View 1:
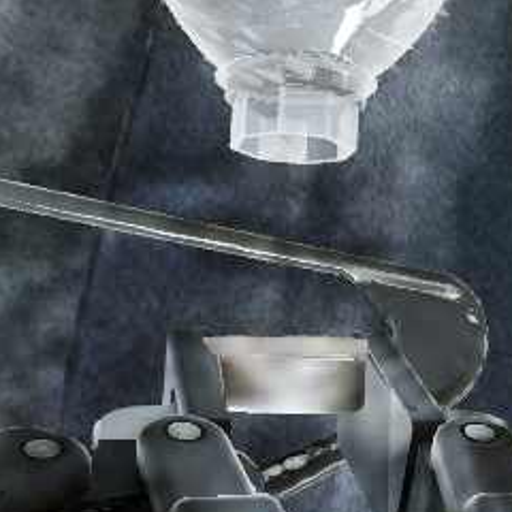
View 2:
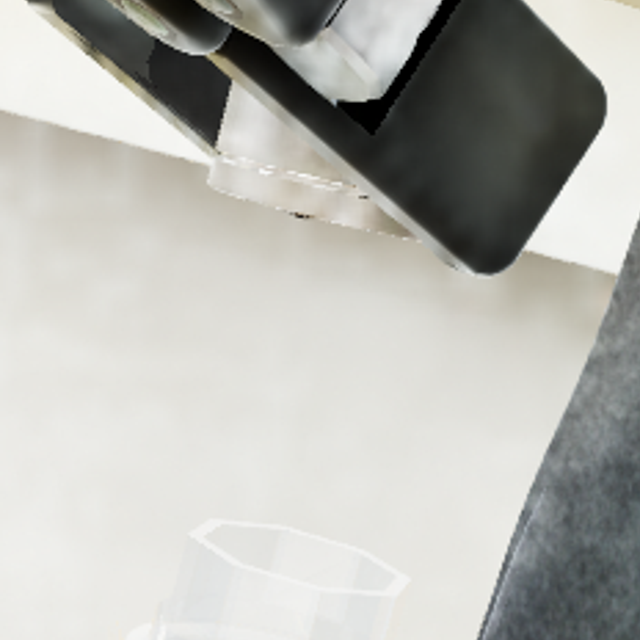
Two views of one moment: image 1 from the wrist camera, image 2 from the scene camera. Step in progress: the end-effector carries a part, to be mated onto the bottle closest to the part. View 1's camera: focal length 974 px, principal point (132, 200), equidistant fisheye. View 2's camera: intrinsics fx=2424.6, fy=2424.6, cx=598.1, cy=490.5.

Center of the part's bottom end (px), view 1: (283, 340)
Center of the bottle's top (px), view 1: (292, 148)
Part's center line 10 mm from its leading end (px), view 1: (282, 399)
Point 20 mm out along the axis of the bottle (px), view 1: (285, 259)
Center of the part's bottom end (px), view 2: (353, 219)
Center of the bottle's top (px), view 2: (301, 557)
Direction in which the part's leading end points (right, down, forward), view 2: [-0.23, 0.96, 0.14]
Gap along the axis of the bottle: 34.3 mm
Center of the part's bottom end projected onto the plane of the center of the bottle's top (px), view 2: (264, 554)
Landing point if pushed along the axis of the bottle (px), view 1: (296, 142)
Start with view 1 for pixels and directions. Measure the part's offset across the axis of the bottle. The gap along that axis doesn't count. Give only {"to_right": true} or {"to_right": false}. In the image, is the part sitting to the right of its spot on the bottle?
{"to_right": true}
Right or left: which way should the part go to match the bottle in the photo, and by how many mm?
Left, 0.7 mm
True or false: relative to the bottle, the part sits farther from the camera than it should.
False
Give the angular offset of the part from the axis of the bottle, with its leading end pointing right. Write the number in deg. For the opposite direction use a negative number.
-4
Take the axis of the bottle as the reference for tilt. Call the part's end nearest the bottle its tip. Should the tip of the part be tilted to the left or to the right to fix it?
The tip should be tilted to the right.
